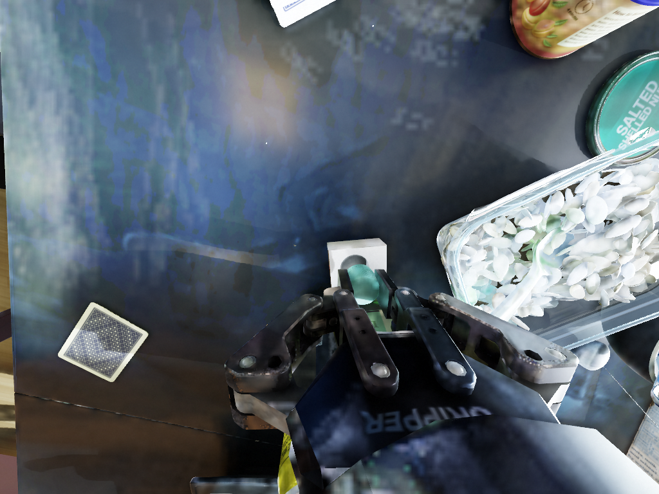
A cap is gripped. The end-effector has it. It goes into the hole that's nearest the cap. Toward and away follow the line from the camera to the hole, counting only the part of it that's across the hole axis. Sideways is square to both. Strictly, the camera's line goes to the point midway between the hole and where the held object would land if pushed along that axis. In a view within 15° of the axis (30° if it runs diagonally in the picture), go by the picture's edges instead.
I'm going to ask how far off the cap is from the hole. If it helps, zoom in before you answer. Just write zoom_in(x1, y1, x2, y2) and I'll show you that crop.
zoom_in(300, 240, 400, 340)
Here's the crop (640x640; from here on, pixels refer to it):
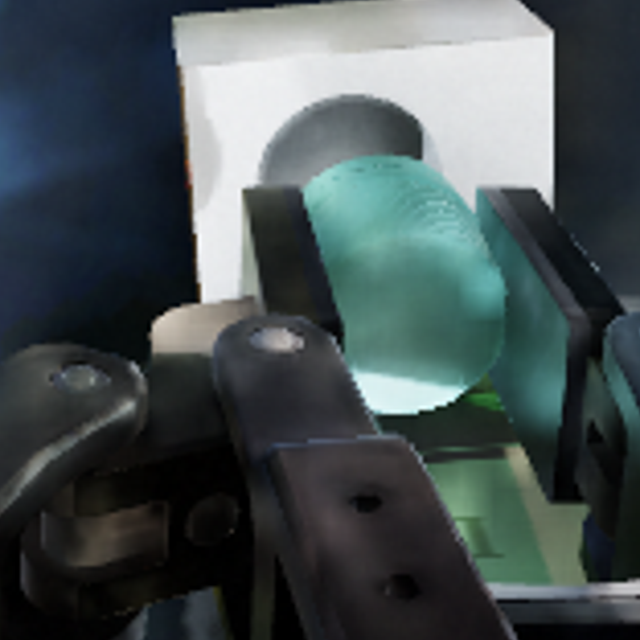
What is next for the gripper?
Swing the cap's back end 2° to the right and 5° toward the viewer, pivoting on its leading end. Shift the cap 1.6 mm toward the viewer. Then push it straight in.
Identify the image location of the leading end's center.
(375, 239)
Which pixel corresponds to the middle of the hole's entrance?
(349, 182)
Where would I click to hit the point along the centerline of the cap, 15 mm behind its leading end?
(396, 301)
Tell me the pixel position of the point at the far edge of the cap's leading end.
(406, 313)
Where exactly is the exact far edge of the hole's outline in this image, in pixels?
(381, 261)
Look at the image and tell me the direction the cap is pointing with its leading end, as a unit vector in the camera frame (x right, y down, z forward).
[-0.04, -0.37, 0.93]
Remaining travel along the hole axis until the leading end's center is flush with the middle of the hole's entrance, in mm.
16.2 mm
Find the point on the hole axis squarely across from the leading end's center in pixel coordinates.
(368, 230)
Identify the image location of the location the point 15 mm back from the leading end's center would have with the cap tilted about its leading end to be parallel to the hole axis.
(397, 291)
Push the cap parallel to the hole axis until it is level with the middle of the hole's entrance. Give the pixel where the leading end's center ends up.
(355, 191)
